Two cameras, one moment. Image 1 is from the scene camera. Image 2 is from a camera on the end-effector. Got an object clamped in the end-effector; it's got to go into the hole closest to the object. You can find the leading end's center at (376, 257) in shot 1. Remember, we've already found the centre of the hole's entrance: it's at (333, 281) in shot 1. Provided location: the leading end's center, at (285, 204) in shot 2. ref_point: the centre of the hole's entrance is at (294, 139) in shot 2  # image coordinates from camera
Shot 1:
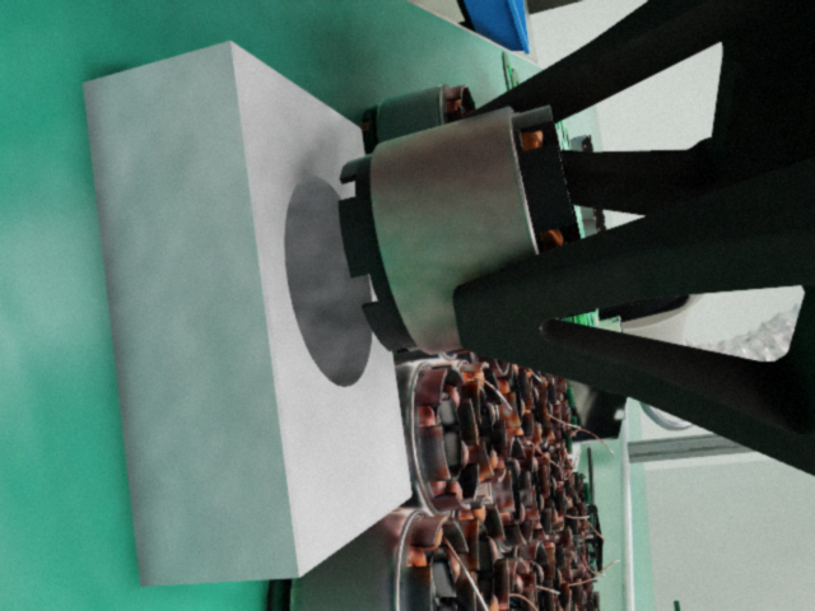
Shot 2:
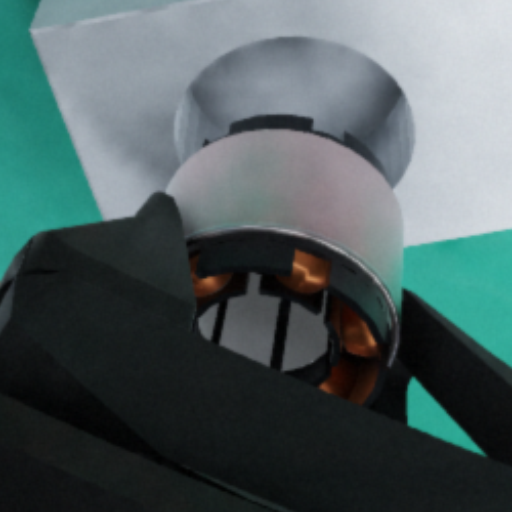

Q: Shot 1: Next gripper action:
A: Tilt the object's rear end 3.3 deg down in the image and 3.1 deg toward the camera, pivoting on its leading end. Shift the object 3.4 mm down in the image and 5.2 mm away from the camera. Then push it straight in.
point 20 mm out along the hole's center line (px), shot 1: (420, 265)
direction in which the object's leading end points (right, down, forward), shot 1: [-0.95, 0.21, 0.24]
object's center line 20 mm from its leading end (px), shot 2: (274, 274)
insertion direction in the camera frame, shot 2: [0.08, -0.49, 0.87]
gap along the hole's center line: 12.4 mm
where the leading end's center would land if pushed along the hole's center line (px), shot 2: (287, 163)
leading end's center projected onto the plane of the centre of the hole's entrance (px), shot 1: (321, 267)
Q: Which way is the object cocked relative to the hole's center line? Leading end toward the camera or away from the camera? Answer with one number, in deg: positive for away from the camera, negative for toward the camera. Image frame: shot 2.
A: 1.7
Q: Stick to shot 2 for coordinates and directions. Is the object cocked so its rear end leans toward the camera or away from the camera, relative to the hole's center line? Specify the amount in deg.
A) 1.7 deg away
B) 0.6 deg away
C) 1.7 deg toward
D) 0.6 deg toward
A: C
